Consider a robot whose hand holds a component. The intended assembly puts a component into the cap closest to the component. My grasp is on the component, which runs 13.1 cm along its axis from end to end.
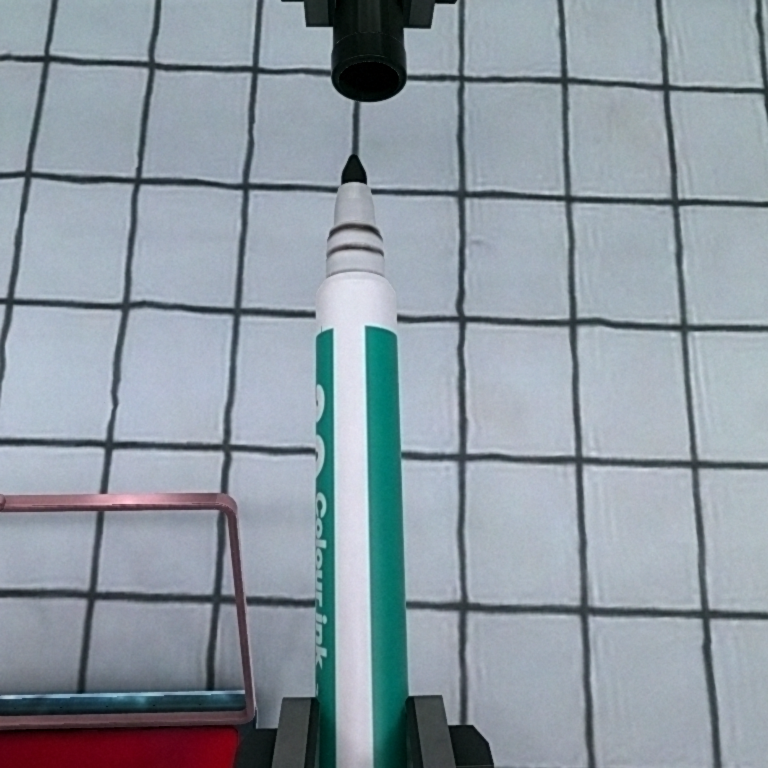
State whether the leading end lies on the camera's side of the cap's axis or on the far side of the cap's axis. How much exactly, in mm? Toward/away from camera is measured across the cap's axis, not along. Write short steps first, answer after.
Leading end at [353, 155], cap at [369, 81]
Gap along the axis ≈ 15.7 mm
Pushed straight in, it lands at [353, 91]
Its miss has a component of 10.4 px away from the camera
Scale that way ≈ 2.87 px/mm
Offset = 10.4 / 2.87 = 3.6 mm
Answer: 3.6 mm to the far side

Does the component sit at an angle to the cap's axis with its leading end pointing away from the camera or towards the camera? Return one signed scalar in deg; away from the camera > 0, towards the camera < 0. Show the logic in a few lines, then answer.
If it were straight, the component would be seen about 58° from end-on
It's seen about 59° from end-on
Its tail end leans 59 - 58 = 1° away from the camera, so its leading end points towards the camera
Answer: -1

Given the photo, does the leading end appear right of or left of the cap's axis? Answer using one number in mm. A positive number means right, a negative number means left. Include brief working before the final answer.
Leading end at [353, 155], cap at [369, 81]
Gap along the axis ≈ 15.7 mm
Pushed straight in, it lands at [353, 91]
Its miss has a component of 16.3 px left
Scale that way ≈ 4.68 px/mm
Offset = 16.3 / 4.68 = 3.5 mm
Answer: -3.5

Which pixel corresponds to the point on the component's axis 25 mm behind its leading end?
[355, 265]

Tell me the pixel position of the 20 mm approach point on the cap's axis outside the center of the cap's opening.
[370, 164]

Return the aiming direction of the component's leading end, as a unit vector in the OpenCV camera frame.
[-0.02, -0.96, 0.28]

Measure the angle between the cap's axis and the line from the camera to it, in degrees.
54

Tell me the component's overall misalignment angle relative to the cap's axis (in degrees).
1
